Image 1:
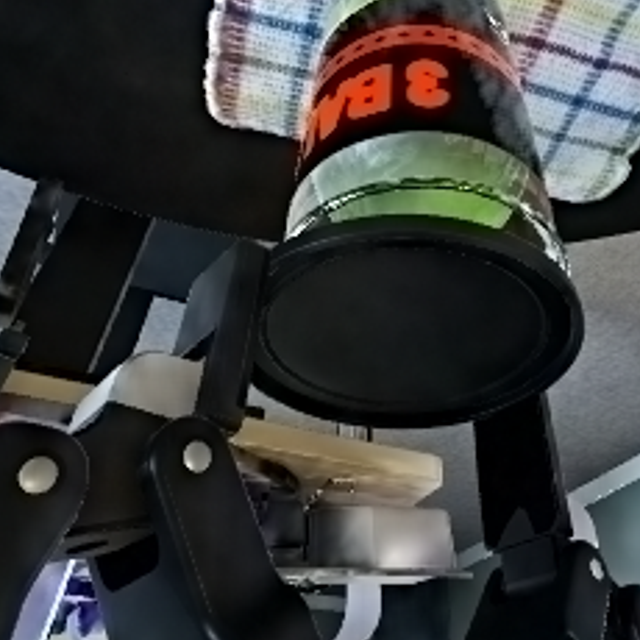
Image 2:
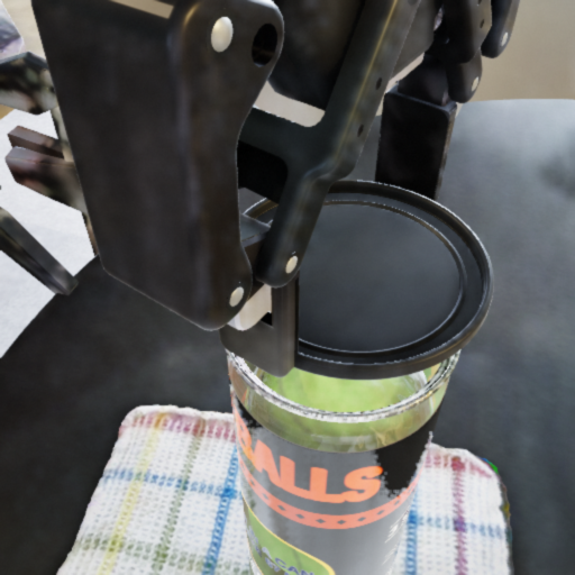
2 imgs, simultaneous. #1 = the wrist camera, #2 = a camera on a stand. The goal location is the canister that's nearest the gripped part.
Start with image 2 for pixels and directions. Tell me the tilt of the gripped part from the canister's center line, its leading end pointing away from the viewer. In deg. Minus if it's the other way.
0.0
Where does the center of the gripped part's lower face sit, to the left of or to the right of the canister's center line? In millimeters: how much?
2 mm right
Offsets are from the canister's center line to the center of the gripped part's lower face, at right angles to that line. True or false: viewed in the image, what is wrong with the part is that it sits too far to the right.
True
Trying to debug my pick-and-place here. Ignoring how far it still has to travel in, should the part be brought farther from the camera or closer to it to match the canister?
Closer
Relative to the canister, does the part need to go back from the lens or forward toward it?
Forward toward the lens, 5 mm.
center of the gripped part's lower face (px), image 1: (404, 331)
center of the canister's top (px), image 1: (422, 291)
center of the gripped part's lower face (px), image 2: (352, 272)
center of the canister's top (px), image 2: (340, 315)
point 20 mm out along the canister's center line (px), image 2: (344, 269)
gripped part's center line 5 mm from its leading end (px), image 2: (353, 260)
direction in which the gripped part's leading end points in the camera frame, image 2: [0.00, 0.71, 0.71]
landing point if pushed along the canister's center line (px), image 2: (348, 304)
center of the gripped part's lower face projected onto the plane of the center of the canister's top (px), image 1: (404, 283)
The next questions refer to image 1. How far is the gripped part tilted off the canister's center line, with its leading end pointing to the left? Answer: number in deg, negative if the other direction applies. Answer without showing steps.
0.0
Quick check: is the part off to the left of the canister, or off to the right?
It's off to the left.
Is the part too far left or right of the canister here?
left
